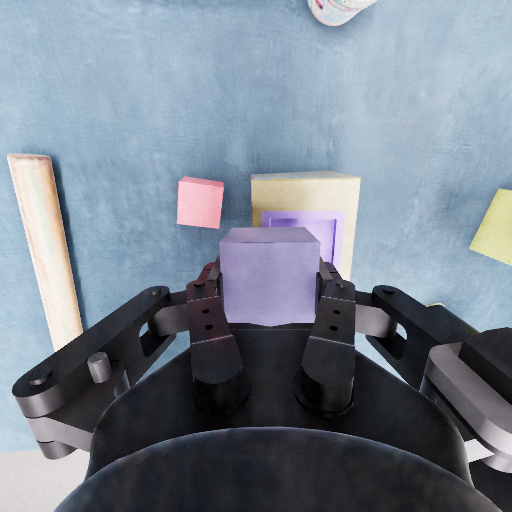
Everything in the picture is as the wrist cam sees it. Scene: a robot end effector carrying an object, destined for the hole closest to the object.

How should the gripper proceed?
Tilt the object's tail end 6.6° to the left and 6.6° away from the viewer, pivoting on its leading end. Move the object 22.2 mm to the right and 3.1 mm toward the viewer. Then slide it straight in.
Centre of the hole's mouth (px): (301, 250)
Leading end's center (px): (268, 262)
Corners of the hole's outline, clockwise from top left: (268, 218), (336, 218), (331, 280), (269, 277)
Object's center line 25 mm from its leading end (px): (269, 274)
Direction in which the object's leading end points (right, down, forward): [0.04, -0.26, 0.97]
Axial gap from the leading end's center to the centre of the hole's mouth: 29.0 mm
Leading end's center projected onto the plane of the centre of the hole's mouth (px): (273, 249)
